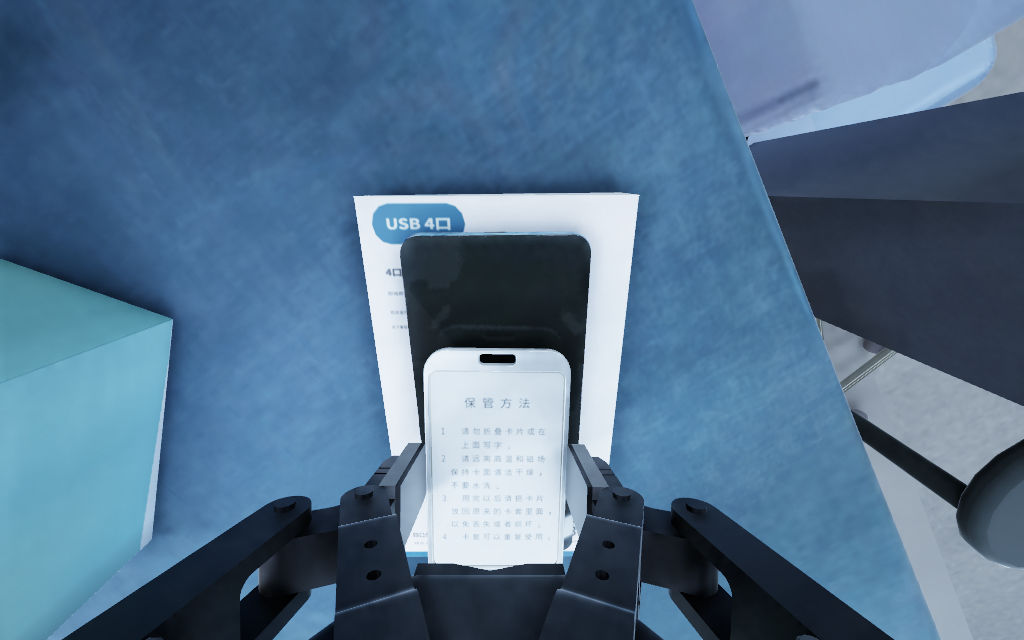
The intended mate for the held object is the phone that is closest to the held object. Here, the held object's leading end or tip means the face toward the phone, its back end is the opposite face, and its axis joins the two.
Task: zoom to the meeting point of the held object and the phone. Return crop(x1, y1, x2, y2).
crop(200, 30, 790, 620)
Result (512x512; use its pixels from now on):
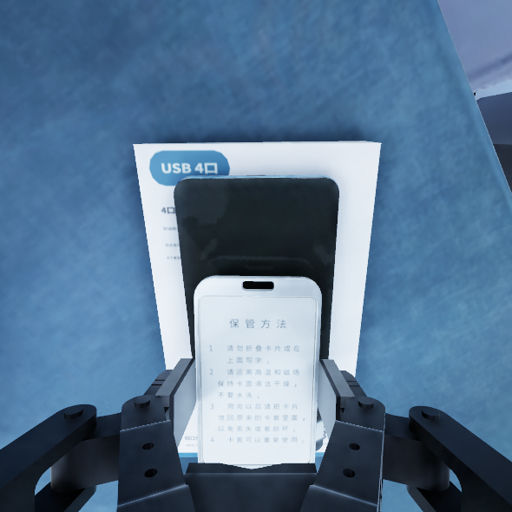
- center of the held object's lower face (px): (257, 375)
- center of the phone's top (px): (259, 339)
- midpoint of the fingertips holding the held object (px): (257, 382)
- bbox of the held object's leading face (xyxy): [194, 275, 321, 465]
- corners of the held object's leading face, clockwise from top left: (194, 275), (321, 276), (313, 464), (199, 465)
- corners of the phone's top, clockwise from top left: (170, 177), (341, 176), (323, 453), (202, 453)
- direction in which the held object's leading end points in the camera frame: [-0.02, -0.16, 0.99]
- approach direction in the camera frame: [0.00, -0.34, 0.94]
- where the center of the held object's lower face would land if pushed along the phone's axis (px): (259, 349)
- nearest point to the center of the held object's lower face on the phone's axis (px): (258, 364)

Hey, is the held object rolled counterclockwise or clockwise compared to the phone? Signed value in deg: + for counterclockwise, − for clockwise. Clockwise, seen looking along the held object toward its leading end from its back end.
-1

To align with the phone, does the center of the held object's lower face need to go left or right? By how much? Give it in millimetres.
0 mm

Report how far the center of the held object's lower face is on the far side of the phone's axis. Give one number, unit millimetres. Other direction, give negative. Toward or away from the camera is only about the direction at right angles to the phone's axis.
+6

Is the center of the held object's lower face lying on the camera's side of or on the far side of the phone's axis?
far side

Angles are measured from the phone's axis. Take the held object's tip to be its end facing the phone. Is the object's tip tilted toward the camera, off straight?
No.

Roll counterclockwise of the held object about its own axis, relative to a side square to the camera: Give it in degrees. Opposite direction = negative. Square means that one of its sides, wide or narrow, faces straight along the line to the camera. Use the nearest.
+2
